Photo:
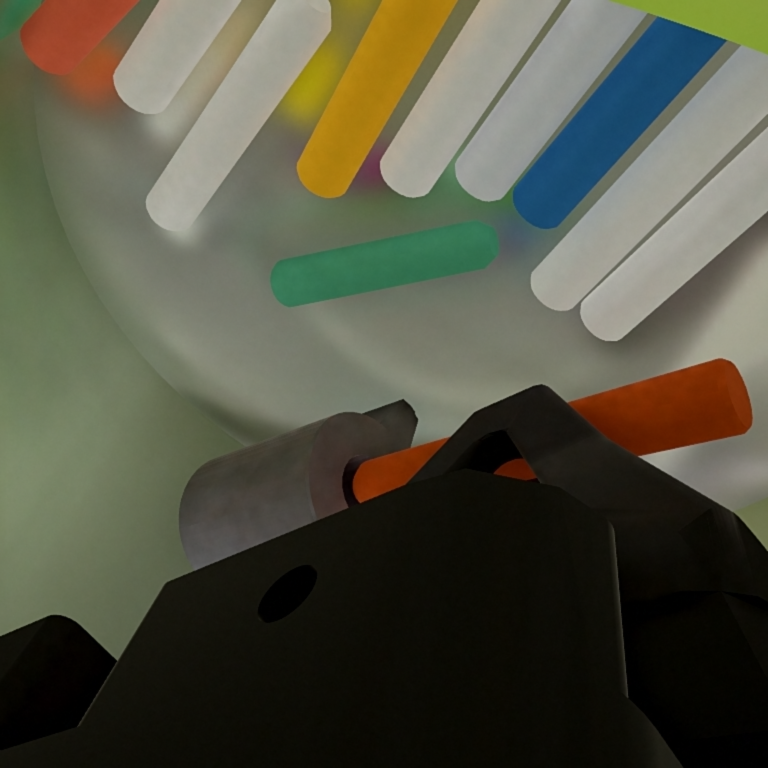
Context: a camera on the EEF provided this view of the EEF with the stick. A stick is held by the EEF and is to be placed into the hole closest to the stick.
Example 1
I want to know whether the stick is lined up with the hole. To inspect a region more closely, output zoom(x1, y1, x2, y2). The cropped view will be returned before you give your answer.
zoom(310, 420, 460, 570)
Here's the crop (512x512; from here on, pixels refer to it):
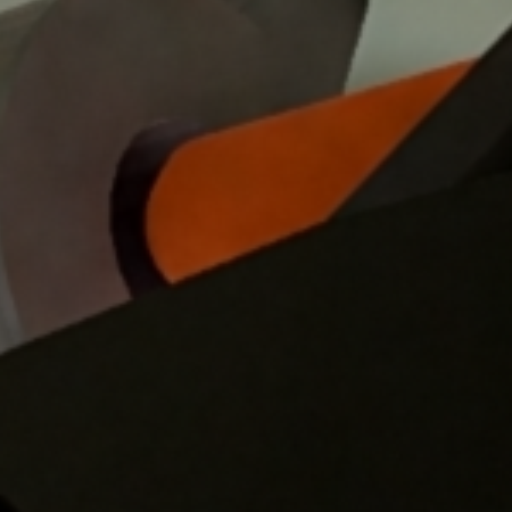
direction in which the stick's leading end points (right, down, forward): [-0.74, 0.27, 0.61]
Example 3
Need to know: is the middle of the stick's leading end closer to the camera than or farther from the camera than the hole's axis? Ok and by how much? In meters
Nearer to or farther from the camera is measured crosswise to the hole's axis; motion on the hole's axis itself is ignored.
closer, 0.002 m
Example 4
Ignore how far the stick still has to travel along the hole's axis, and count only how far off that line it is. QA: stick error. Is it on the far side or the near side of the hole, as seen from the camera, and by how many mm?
Near side, 2 mm
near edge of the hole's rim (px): [115, 258]
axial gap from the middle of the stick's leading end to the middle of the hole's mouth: 0.001 m
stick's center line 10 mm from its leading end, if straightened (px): [317, 197]
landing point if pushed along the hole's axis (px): [169, 237]
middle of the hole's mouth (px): [194, 236]
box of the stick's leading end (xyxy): [133, 158, 236, 307]
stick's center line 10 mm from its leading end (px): [316, 200]
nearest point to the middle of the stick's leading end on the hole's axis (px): [211, 232]
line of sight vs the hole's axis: 50 degrees
